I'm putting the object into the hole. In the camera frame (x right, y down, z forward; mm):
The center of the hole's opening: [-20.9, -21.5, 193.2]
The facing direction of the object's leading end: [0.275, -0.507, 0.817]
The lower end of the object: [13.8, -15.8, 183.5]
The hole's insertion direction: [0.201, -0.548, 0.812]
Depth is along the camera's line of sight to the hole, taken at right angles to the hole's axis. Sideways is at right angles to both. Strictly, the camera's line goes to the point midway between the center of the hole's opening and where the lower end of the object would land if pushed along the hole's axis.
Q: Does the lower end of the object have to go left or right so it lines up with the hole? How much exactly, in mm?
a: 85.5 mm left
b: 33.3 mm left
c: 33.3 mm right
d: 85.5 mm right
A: b
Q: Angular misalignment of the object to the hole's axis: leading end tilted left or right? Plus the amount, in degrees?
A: 5 degrees right
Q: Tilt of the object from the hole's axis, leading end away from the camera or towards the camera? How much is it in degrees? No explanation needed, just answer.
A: 0 degrees
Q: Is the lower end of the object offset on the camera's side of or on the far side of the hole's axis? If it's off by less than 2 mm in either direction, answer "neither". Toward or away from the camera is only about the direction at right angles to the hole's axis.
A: Camera's side
